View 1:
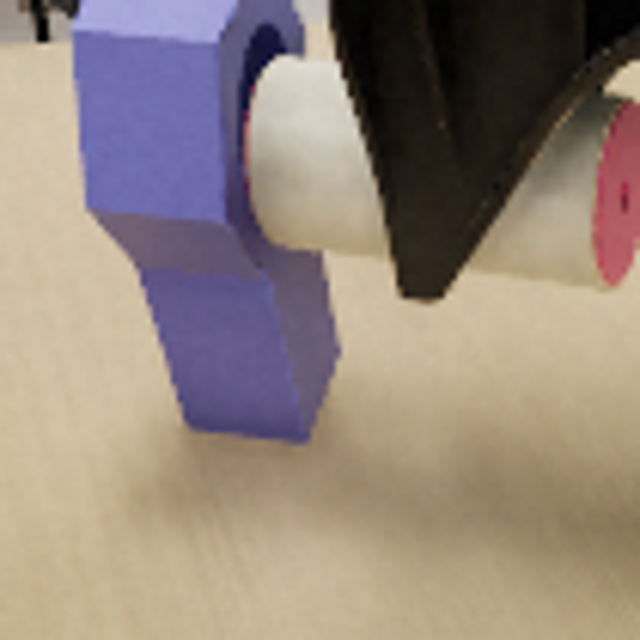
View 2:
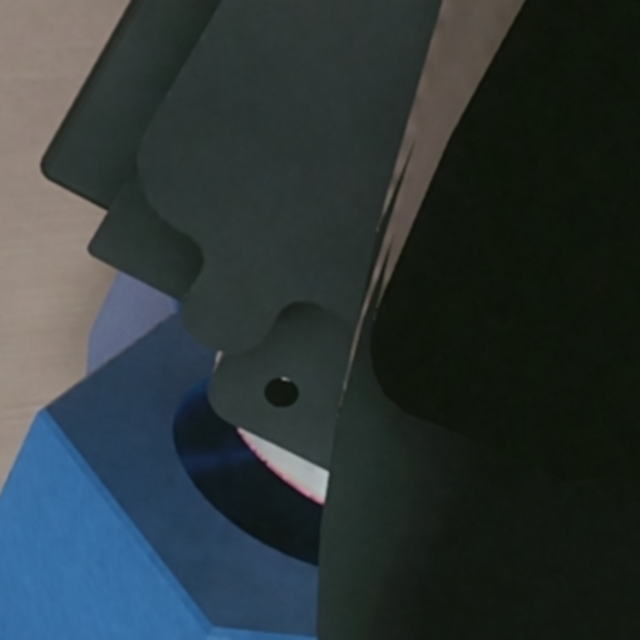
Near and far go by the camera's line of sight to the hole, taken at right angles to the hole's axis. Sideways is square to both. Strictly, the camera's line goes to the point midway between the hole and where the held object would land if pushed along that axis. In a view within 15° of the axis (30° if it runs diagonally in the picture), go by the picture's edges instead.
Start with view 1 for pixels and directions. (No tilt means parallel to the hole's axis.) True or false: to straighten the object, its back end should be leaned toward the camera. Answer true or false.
false
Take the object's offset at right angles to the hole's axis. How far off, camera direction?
1.2 mm too far from the camera.
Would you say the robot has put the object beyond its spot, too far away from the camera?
Yes
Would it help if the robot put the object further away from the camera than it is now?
No
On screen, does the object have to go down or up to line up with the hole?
Up
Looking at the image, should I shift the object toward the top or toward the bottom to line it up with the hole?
Shift it toward the top of the image.
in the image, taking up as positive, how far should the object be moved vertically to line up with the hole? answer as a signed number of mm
+6.7 mm
